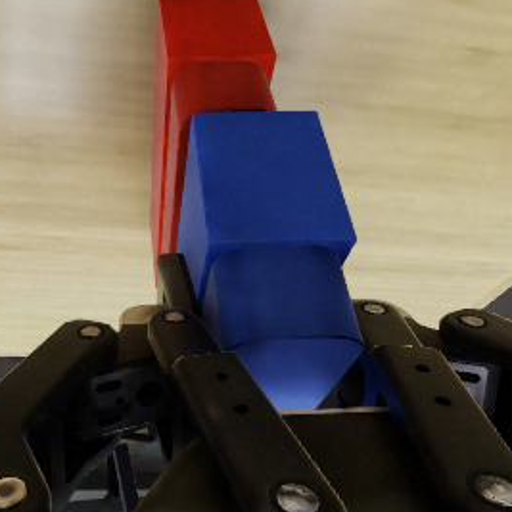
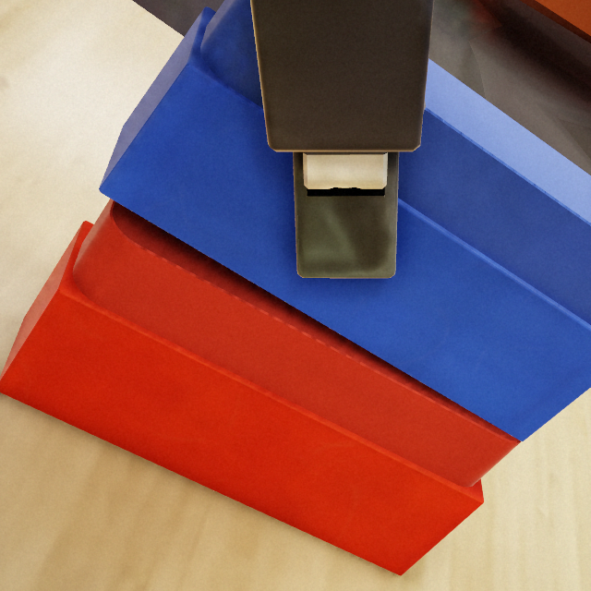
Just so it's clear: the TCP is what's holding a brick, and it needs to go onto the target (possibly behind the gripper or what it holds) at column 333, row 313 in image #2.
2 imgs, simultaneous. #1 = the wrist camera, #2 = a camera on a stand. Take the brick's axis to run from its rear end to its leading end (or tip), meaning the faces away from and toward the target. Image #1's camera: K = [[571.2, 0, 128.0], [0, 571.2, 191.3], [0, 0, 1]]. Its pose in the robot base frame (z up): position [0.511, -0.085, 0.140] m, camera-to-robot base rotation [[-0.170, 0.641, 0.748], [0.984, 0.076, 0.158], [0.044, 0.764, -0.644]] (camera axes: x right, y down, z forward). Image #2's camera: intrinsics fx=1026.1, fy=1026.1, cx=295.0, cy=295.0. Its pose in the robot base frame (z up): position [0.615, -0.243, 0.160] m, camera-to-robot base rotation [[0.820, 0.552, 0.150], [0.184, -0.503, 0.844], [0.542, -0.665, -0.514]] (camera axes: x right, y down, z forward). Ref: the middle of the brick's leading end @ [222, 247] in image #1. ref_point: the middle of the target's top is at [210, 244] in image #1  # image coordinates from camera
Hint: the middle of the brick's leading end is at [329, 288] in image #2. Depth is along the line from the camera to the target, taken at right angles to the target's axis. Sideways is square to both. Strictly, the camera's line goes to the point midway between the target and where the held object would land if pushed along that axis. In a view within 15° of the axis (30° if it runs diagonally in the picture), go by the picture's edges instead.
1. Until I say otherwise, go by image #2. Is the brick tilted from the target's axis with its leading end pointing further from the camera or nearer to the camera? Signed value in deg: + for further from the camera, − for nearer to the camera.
0

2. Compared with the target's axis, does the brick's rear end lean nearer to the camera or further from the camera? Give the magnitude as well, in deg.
0°

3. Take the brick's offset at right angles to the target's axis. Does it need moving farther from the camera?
No.

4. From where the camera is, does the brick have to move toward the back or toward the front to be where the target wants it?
front

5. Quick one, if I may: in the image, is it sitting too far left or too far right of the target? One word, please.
left

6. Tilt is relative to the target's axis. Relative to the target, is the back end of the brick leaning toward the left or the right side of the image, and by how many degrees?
Toward the right side, 3 degrees
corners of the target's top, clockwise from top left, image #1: [179, 110], [289, 106], [229, 326], [161, 329]
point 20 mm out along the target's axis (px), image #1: [218, 296]
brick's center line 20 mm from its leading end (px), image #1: [230, 301]
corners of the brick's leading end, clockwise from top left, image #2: [123, 124], [509, 364], [523, 443], [97, 191]
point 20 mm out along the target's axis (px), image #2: [379, 258]
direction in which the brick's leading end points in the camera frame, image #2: [-0.58, 0.63, 0.52]
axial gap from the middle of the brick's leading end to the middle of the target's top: 3.7 mm
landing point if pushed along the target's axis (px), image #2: [321, 298]
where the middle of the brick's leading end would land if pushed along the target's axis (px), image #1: [221, 238]
